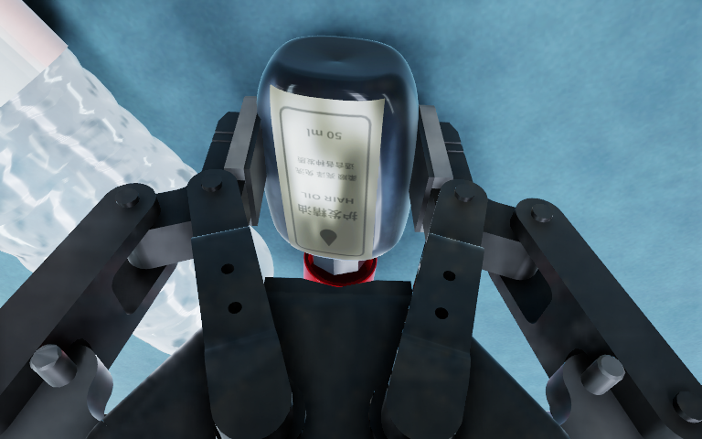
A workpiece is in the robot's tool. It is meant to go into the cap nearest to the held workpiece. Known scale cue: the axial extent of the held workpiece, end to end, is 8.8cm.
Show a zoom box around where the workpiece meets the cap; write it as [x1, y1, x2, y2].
[200, 80, 500, 380]
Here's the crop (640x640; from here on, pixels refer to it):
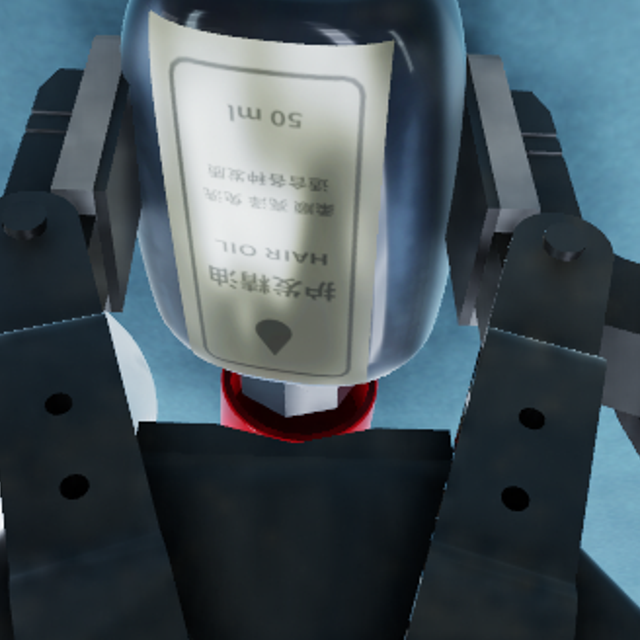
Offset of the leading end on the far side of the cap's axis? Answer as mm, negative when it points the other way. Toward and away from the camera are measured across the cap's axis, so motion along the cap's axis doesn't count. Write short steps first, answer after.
Leading end at [298, 363], cap at [299, 377]
Gap along the axis ≈ 2.2 mm
Pushed straight in, it lands at [297, 369]
Its miss has a component of 7.1 px away from the camera
Scale that way ≈ 3.95 px/mm
Offset = 7.1 / 3.95 = 1.8 mm
So: 1.8
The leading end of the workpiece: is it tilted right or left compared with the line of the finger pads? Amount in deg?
3° right
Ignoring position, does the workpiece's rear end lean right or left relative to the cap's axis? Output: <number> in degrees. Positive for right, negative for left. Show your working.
Leading end at [298, 363]
50 mm back along its center line: [295, 174]
If it were straight, that would be at [319, 170]
The difference has a component of 23.1 px left
At about 6.24 px/mm, that's 23.1 / 6.24 = 3.7 mm
Its rear end leans asin(3.7 / 50) = 4° that way, so its leading end points right
So: -4
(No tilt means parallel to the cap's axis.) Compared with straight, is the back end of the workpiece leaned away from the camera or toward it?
Toward the camera
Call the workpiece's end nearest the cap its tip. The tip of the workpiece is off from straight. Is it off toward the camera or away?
away
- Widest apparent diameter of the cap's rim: 137 px
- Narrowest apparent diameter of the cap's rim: 108 px
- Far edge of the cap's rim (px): [305, 324]
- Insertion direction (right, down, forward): [-0.09, 0.67, 0.74]
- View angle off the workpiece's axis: 37°
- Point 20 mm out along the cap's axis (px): [307, 311]
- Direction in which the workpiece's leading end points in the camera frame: [-0.01, 0.65, 0.76]
